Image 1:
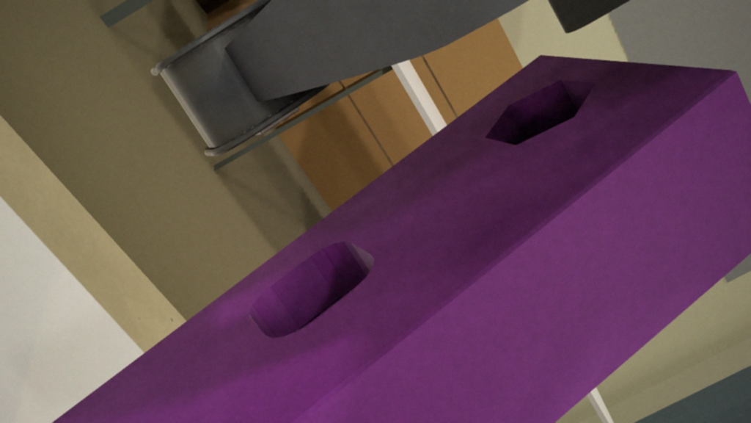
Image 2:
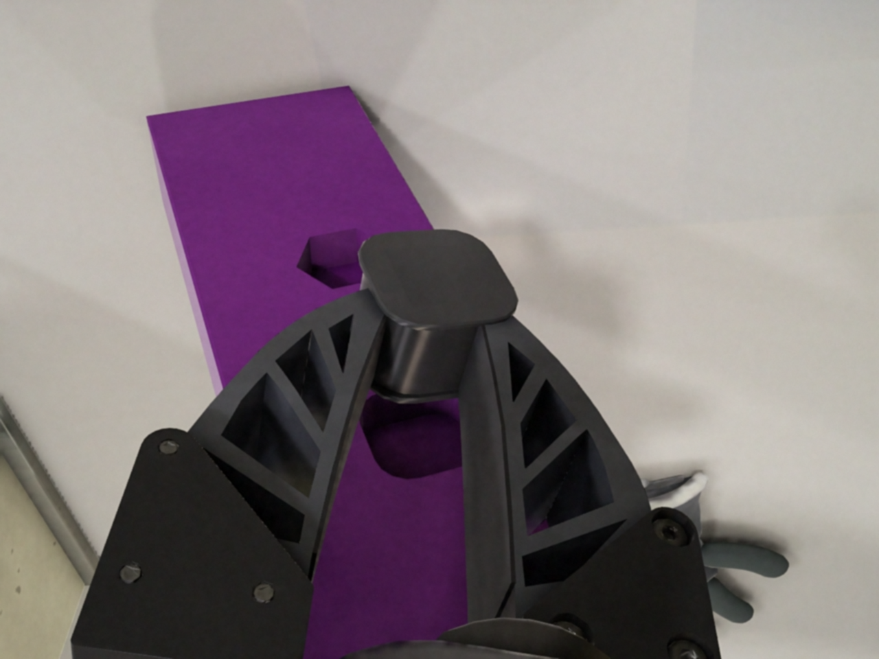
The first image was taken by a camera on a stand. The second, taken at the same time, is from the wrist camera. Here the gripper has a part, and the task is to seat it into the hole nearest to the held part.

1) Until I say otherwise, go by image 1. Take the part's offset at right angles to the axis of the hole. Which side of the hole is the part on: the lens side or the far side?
the lens side
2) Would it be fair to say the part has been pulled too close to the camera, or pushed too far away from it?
pulled
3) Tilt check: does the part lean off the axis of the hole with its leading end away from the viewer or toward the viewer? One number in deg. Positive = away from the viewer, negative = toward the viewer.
-10
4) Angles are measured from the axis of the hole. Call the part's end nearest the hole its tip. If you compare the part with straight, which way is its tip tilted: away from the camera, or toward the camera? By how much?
Toward the camera, 10 degrees
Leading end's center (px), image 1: [271, 123]
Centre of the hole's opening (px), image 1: [310, 287]
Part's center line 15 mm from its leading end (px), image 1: [229, 57]
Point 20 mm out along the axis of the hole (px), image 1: [259, 213]
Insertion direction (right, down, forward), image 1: [0.49, 0.78, 0.37]
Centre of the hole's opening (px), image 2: [423, 426]
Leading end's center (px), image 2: [417, 355]
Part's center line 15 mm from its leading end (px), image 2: [432, 298]
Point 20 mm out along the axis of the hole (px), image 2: [425, 366]
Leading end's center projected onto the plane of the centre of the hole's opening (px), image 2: [414, 469]
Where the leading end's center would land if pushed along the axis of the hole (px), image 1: [361, 262]
